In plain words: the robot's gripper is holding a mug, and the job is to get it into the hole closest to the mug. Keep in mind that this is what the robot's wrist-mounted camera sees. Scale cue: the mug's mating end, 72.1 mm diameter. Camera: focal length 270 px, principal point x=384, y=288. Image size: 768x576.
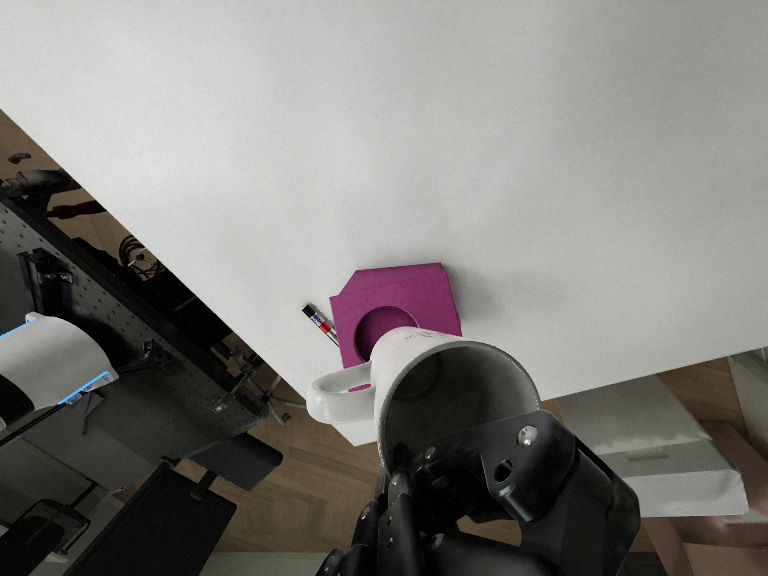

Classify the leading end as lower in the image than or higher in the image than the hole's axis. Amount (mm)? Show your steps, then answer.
Leading end at x=406, y=363, hole at x=387, y=339
Gap along the axis ≈ 31.7 mm
Pushed straight in, it lands at x=404, y=357
Its miss has a component of 18.0 px toward the bottom of the picture
Scale that way ≈ 0.95 px/mm
Offset = 18.0 / 0.95 = 18.9 mm
So: 18.9 mm lower
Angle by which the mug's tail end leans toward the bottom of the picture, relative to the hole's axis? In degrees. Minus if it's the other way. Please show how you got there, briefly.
Leading end at x=406, y=363
50 mm back along its center line: x=420, y=379
If it were straight, that would be at x=410, y=376
The difference has a component of 3.3 px toward the bottom of the picture
At about 1.34 px/mm, that's 3.3 / 1.34 = 2.5 mm
Its tail end leans asin(2.5 / 50) = 3° that way, so its leading end points toward the top of the picture
So: 3
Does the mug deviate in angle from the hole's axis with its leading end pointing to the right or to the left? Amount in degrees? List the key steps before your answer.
Leading end at x=406, y=363
50 mm back along its center line: x=420, y=379
If it were straight, that would be at x=410, y=376
The difference has a component of 10.5 px to the right
At about 1.31 px/mm, that's 10.5 / 1.31 = 8.0 mm
Its tail end leans asin(8.0 / 50) = 9° that way, so its leading end points to the left
So: 9° left
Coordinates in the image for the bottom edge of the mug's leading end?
x=406, y=400
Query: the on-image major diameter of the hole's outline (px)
69
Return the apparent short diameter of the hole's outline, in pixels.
68
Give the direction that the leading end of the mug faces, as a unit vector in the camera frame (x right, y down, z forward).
[-0.14, 0.03, 0.99]
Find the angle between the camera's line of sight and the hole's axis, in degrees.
6
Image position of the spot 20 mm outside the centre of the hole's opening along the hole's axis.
x=387, y=341
